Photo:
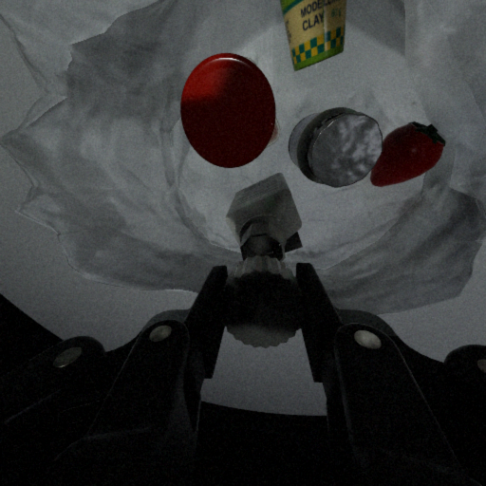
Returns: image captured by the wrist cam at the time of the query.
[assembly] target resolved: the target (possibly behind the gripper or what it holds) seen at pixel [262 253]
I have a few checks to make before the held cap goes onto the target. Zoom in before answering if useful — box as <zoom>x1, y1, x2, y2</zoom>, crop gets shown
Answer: <zoom>150, 200, 330, 380</zoom>
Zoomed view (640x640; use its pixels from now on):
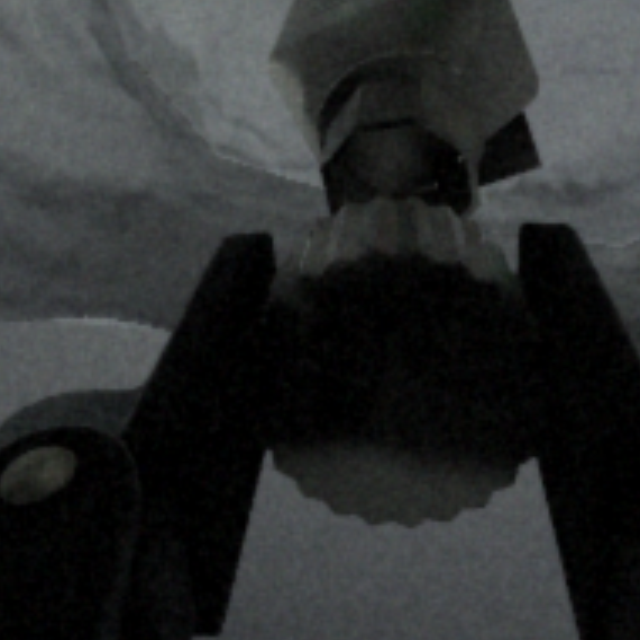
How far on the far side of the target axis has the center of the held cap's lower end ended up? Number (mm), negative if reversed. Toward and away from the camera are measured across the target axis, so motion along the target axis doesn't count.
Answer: 0
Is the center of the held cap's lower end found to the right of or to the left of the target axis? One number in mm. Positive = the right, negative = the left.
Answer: -1
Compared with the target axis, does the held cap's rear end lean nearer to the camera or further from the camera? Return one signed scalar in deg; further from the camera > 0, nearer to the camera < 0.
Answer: -18
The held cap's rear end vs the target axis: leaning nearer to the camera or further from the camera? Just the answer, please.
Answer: Nearer
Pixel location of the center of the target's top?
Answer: (400, 188)
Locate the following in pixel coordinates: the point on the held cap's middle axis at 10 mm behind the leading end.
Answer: (394, 355)
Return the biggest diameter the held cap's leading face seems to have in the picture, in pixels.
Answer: 256
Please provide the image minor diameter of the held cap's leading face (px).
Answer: 236
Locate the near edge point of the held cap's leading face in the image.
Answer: (395, 193)
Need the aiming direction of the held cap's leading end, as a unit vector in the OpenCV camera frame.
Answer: [0.09, -0.21, 0.97]
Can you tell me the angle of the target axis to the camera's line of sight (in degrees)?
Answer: 33
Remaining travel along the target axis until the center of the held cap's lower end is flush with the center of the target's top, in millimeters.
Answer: 31 mm
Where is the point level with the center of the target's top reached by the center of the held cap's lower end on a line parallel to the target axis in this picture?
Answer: (396, 187)
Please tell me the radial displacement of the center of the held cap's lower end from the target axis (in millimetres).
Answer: 1
